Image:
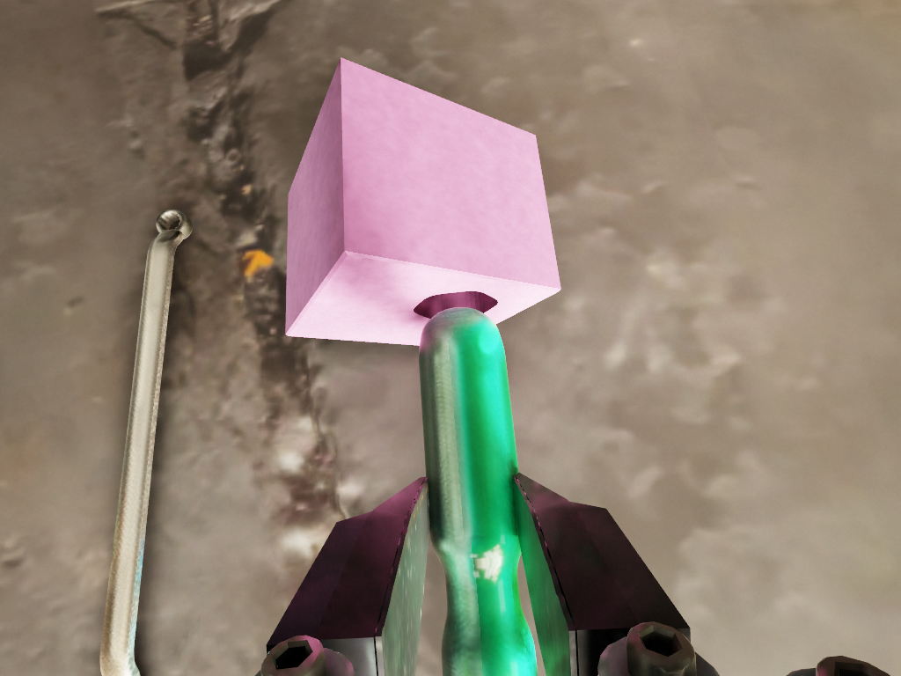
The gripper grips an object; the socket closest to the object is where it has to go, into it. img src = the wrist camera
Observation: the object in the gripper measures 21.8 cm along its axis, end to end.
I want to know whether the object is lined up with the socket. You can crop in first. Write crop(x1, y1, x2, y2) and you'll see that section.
crop(260, 220, 630, 590)
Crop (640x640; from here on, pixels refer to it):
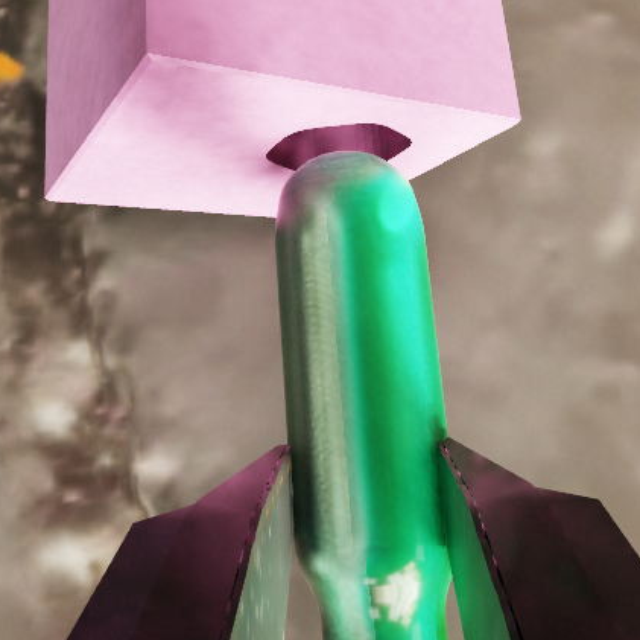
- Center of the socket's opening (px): (338, 150)
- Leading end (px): (341, 155)
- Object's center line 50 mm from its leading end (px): (372, 517)
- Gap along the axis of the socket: 1.7 mm
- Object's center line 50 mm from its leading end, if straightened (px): (375, 518)
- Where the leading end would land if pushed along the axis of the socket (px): (340, 145)
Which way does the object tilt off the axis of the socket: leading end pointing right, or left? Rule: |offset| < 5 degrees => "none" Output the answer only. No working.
none
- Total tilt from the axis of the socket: 1 degree
